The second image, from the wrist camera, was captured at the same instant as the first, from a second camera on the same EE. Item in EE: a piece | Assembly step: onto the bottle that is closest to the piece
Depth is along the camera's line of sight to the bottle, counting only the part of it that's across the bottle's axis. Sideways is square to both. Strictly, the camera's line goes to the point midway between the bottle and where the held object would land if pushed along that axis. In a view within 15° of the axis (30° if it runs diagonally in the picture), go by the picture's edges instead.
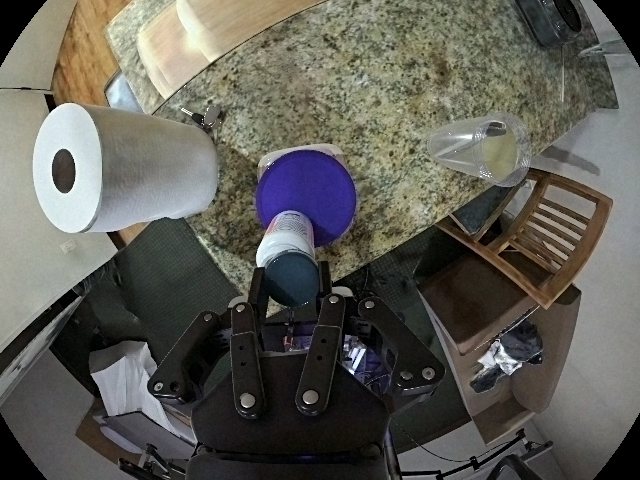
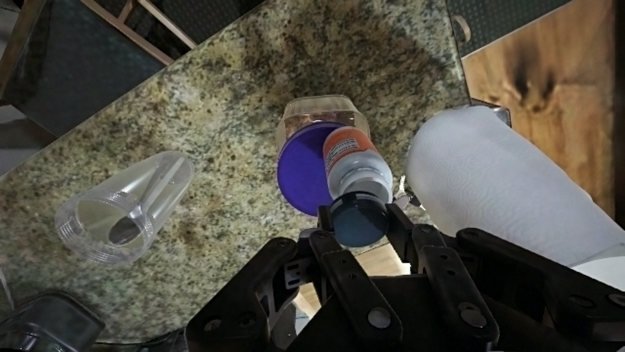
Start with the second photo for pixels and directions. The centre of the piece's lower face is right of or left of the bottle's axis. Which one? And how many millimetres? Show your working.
Leading end at (355, 213), bottle at (366, 200)
Gap along the axis ≈ 10.1 mm
Pushed straight on, it lands at (353, 204)
Its miss has a component of 14.3 px left
Scale that way ≈ 1.44 px/mm
Offset = 14.3 / 1.44 = 9.9 mm
So: 9.9 mm left
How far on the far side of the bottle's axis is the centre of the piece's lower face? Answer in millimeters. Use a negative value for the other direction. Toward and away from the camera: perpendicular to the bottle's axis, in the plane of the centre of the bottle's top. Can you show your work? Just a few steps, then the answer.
The second photo: leading end at (355, 213), bottle at (366, 200)
The first photo: leading end at (293, 275), bottle at (282, 274)
Let g be the gap along the axis, d the offset away from the second photo's camera, and s the offset to the right in the second photo
s ≈ -10.0 mm
In the second photo it looks 5.6 mm out along the axis: 0.56 g + 0.83 d + 0.04 s = 5.6
In the first photo it looks -0.6 mm out along the axis: 0.48 g - 0.71 d + 0.52 s = -0.6
Solving: g = 10.1 mm, d = 0.4 mm
So: 0.4
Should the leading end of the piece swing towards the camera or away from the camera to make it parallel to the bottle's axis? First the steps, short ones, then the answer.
If it were straight, the piece would be seen about 36° from end-on
It's seen about 45° from end-on
Its rear end leans 45 - 36 = 9° away from the camera, so its leading end points towards the camera
So: away
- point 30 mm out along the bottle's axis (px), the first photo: (278, 295)
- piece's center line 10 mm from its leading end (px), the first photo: (292, 280)
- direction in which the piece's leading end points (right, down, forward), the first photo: [-0.02, -0.20, 0.98]
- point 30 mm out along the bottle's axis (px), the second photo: (377, 226)
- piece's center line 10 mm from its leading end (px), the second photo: (358, 223)
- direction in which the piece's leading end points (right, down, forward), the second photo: [-0.04, -0.57, 0.82]
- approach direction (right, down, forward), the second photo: [-0.02, -0.44, 0.90]
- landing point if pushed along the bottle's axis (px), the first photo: (294, 268)
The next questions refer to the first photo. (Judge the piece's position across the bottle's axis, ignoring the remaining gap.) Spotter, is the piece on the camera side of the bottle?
Yes
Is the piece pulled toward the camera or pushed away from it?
pulled
